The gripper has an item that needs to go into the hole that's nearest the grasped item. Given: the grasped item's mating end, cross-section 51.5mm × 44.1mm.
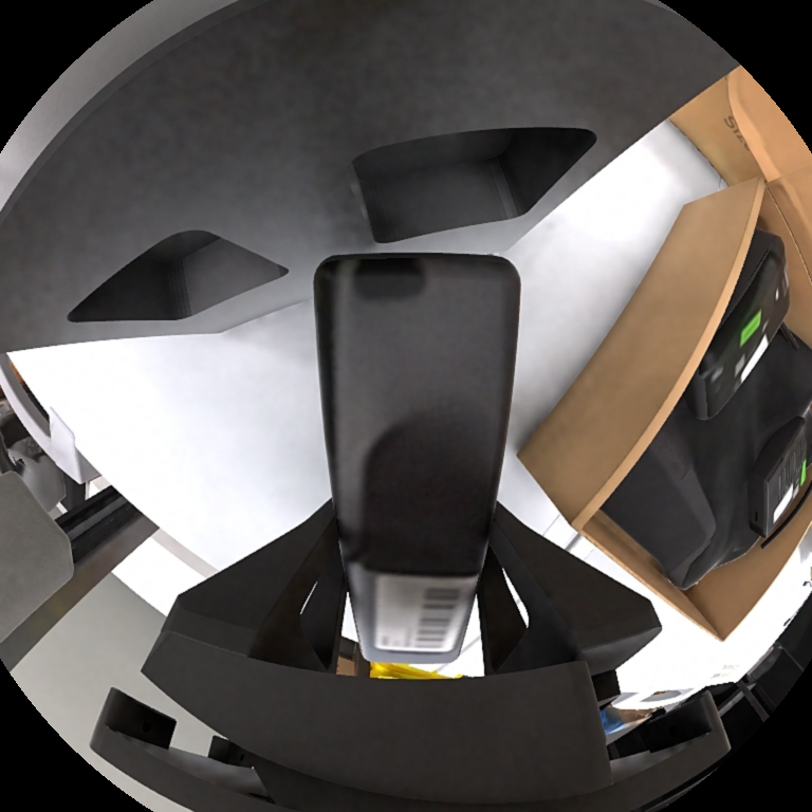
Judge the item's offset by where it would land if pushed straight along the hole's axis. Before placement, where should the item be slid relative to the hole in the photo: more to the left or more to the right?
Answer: It should be slid more to the right.
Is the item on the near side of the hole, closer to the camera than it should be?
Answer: No
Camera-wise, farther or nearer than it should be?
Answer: Farther
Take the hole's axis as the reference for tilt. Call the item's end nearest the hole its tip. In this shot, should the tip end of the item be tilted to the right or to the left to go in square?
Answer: It should be tilted to the left.
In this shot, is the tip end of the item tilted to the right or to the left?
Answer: It's tilted to the right.
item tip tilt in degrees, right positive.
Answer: 15
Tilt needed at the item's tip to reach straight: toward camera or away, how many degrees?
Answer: Away, 7°
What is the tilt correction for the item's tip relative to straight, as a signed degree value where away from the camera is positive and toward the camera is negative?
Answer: +7°
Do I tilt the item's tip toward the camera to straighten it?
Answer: No.
